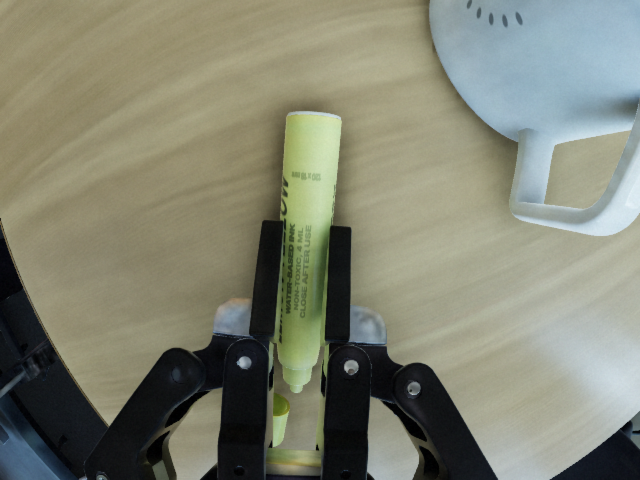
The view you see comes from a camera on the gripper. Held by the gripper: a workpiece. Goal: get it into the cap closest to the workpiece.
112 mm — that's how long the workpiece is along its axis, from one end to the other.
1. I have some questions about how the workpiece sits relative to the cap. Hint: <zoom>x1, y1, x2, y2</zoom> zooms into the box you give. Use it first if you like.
<zoom>220, 330, 330, 440</zoom>
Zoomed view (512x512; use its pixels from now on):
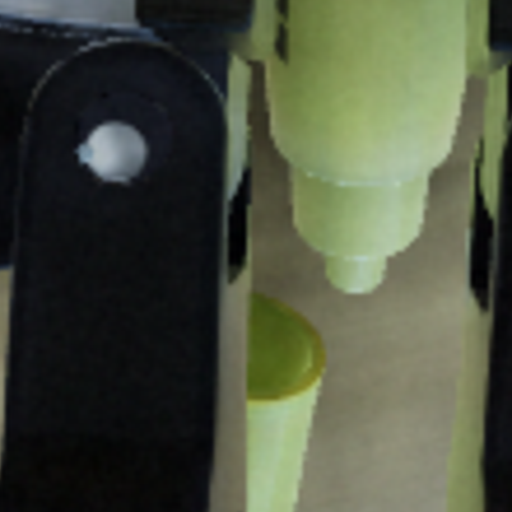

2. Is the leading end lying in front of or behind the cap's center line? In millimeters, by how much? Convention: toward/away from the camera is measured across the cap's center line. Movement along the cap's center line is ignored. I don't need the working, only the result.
3 mm behind

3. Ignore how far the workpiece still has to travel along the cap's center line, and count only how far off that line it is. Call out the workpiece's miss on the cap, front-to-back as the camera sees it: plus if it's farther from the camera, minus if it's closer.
+3 mm

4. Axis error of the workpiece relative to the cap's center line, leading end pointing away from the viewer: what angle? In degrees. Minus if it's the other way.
+3

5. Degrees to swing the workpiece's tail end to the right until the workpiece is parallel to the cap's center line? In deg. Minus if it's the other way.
+11
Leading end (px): (353, 290)
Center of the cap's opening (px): (246, 342)
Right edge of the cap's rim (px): (311, 361)
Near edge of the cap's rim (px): (231, 385)
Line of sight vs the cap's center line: 46 degrees
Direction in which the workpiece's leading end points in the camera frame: [-0.08, 0.97, 0.25]
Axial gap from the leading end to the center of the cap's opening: 8 mm
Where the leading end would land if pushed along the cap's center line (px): (334, 350)
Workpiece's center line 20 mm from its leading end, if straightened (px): (405, 127)
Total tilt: 11 degrees
